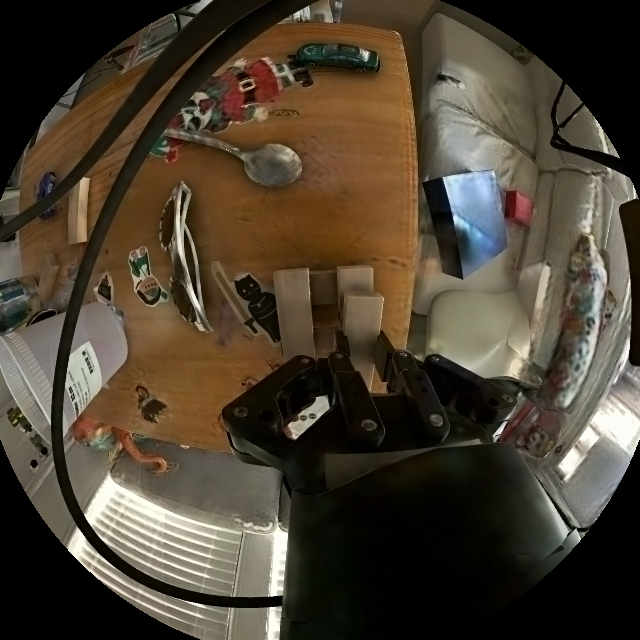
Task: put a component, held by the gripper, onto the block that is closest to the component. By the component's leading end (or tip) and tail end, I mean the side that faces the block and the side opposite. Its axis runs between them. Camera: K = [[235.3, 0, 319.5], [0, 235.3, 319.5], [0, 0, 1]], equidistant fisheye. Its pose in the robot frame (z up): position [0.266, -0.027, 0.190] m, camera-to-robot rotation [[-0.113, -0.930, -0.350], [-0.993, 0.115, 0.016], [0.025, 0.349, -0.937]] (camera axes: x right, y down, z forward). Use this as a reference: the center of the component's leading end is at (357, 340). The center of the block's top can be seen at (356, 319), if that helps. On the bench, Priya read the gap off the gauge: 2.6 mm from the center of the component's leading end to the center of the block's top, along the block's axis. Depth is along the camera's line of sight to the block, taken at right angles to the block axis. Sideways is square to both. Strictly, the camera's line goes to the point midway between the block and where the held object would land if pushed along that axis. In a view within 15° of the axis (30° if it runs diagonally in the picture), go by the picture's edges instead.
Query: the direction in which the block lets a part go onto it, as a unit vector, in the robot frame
[0.00, 0.00, -1.00]
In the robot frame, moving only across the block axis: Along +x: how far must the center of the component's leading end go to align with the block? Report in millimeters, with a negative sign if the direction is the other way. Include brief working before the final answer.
Move right ≈ 6.0 mm, along [0.32, -0.95, 0.00]
Move to the far side ≈ -14.6 mm, along [-0.95, -0.32, 0.00]
x: 6.0 × 0.32 + -14.6 × -0.95 = 15.8 mm
=> 15.8
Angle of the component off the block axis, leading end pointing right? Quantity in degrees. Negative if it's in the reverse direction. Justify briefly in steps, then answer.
Leading end at (357, 340)
10 mm back along its center line: (359, 346)
If it were straight, that would be at (359, 345)
The difference has a component of 0.2 px left
At about 1.4 px/mm, that's 0.2 / 1.4 = 0.1 mm
Its tail end leans asin(0.1 / 10) = 1° that way, so its leading end points right
=> 1
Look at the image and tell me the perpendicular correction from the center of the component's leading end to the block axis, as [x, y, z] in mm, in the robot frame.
[15.7, -1.0, 0.0]
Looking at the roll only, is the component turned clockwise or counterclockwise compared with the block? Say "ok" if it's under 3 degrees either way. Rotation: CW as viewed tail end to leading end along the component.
clockwise
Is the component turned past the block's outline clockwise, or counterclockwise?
clockwise
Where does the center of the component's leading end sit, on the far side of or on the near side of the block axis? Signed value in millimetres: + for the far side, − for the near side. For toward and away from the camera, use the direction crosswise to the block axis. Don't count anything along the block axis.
14.6
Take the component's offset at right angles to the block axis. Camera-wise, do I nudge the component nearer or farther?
nearer
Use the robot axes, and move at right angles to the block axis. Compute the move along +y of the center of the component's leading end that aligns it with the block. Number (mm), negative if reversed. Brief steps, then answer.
Move right ≈ 6.0 mm, along [0.32, -0.95, 0.00]
Move to the far side ≈ -14.6 mm, along [-0.95, -0.32, 0.00]
y: 6.0 × -0.95 + -14.6 × -0.32 = -1.0 mm
=> -1.0
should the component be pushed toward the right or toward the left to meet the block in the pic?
toward the right
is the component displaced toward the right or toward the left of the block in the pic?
toward the left
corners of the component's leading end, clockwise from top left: (344, 290), (378, 291), (367, 380), (337, 380)
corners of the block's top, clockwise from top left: (338, 268), (373, 267), (371, 361), (341, 364)
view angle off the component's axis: 28 degrees
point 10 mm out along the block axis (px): (359, 324)
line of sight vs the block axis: 23 degrees
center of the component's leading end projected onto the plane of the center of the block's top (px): (356, 338)
